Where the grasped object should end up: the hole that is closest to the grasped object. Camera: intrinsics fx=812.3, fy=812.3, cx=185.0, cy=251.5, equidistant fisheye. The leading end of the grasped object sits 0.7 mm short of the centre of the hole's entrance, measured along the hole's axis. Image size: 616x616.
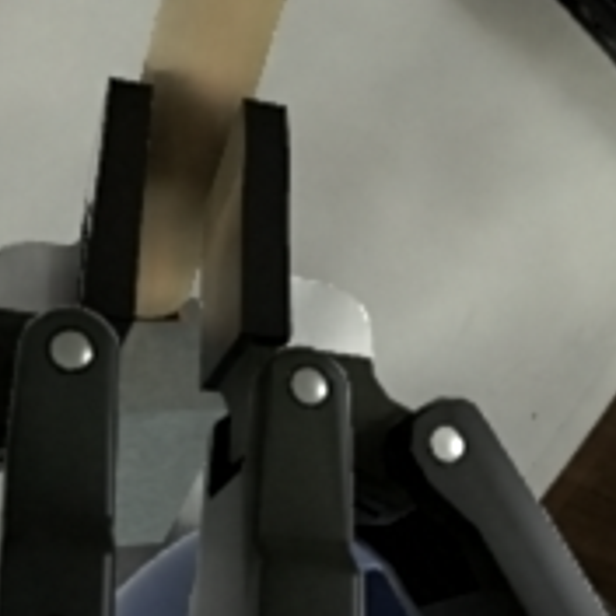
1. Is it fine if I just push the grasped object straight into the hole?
Not yet. Twist the grasped object 20° counterclockwise, as seen from its tail end. Then push it straight in.

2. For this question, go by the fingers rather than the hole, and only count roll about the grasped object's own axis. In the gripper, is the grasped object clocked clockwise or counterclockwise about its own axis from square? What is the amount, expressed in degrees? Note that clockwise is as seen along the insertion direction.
clockwise, 9°

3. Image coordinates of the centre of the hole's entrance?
(133, 315)

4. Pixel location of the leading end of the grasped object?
(134, 312)

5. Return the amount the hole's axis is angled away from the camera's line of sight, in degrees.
43°

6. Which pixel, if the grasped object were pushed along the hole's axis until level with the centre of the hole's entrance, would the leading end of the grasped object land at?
(133, 314)
